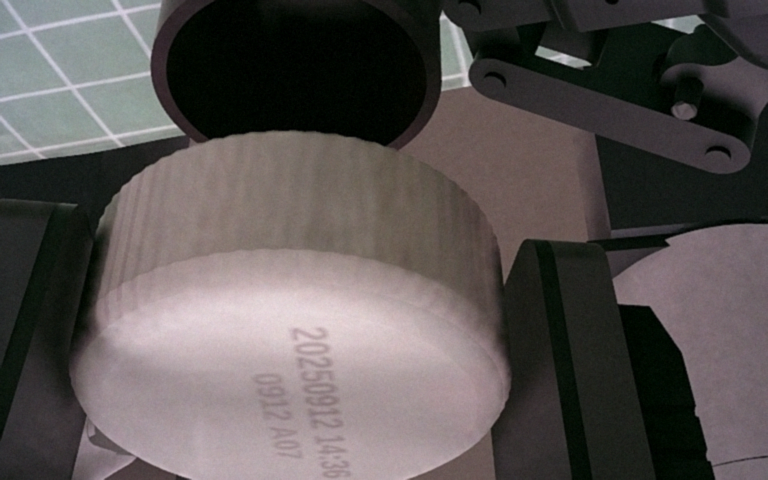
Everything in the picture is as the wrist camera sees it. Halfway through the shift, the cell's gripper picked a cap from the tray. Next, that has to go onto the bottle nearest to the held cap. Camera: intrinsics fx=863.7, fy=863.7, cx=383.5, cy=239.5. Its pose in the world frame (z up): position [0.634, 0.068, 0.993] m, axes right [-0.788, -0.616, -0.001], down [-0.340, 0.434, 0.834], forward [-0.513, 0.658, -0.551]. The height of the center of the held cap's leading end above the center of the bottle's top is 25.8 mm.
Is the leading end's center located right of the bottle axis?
yes
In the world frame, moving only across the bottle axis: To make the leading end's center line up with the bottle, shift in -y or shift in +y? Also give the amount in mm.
+y, 0.7 mm
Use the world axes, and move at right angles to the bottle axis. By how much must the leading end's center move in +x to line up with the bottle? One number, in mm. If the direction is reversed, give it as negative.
1.7
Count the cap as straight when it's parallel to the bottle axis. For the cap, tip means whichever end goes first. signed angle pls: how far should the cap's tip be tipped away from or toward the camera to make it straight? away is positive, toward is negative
-6°
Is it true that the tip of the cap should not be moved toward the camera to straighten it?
No
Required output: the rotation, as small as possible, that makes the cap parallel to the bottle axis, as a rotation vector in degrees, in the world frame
[-5, -3, 0]
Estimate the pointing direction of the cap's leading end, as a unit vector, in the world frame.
[-0.05, 0.09, -0.99]
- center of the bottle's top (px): [297, 88]
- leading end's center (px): [300, 273]
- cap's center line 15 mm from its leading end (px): [293, 401]
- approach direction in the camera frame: [0.00, -0.83, 0.55]
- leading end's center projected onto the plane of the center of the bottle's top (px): [312, 91]
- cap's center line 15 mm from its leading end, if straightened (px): [292, 408]
